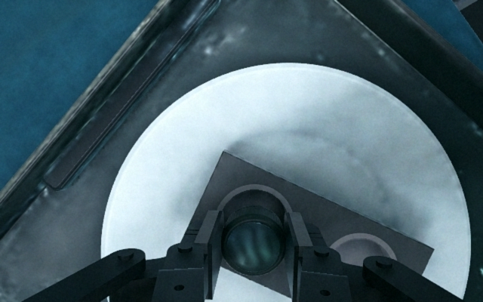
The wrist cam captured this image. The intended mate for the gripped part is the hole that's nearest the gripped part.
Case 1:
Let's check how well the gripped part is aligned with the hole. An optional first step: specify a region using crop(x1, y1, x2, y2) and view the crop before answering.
crop(170, 142, 330, 302)
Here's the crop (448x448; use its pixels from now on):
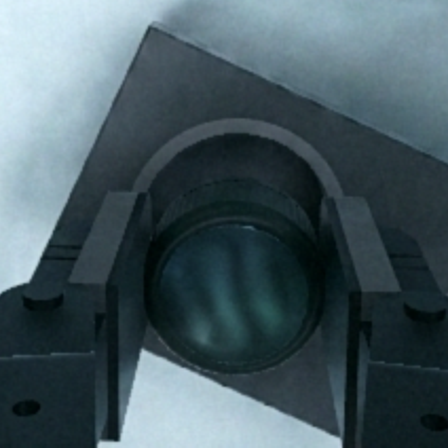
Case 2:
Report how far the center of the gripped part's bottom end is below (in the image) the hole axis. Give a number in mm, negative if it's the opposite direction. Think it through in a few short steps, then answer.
Leading end at (235, 253), hole at (236, 230)
Gap along the axis ≈ 3.5 mm
Pushed straight in, it lands at (233, 248)
Its miss has a component of 17.9 px down in the image
Scale that way ≈ 5.65 px/mm
Offset = 17.9 / 5.65 = 3.2 mm
Answer: 3.2
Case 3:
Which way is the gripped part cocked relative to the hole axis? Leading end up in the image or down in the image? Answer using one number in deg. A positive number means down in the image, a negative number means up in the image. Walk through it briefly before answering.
Leading end at (235, 253)
10 mm back along its center line: (234, 279)
If it were straight, that would be at (238, 270)
The difference has a component of 9.1 px down in the image
At about 6.14 px/mm, that's 9.1 / 6.14 = 1.5 mm
Its rear end leans asin(1.5 / 10) = 9° that way, so its leading end points up in the image
Answer: -9
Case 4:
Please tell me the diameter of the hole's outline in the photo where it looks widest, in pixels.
196 px
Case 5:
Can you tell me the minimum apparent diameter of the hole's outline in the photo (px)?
192 px
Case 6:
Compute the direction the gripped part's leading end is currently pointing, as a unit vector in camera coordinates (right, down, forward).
[0.05, -0.17, 0.98]
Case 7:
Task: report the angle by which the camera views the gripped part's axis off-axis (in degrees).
24°
